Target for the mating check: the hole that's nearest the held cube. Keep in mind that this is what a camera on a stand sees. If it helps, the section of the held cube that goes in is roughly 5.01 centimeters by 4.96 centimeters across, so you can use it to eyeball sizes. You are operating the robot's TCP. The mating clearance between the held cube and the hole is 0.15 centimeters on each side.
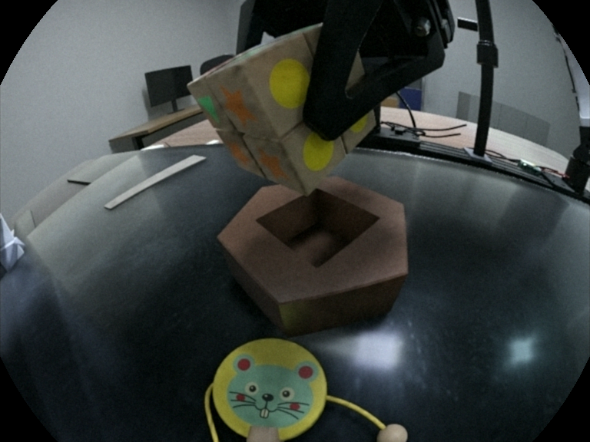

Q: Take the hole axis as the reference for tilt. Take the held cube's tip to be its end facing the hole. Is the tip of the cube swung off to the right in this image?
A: Yes.
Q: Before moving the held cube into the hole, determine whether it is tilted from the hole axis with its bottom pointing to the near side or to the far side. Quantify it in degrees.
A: 14° to the far side
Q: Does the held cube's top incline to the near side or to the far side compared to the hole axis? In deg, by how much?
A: 14° to the near side
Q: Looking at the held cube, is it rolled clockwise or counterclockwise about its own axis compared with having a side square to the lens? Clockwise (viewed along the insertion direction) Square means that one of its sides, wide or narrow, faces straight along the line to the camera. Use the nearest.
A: Counterclockwise
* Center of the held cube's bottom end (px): [304, 147]
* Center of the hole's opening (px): [317, 218]
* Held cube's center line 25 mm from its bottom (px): [284, 100]
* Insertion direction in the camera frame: [0.08, 0.80, 0.60]
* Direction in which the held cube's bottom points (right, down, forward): [0.35, 0.60, 0.72]
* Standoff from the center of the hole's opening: 43.4 mm
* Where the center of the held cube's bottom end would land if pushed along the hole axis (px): [308, 221]
